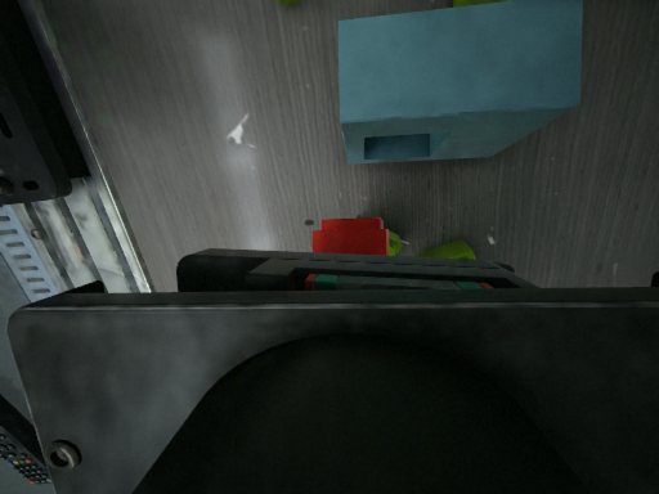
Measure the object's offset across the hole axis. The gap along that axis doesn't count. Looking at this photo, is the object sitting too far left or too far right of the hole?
It's sitting too far left.
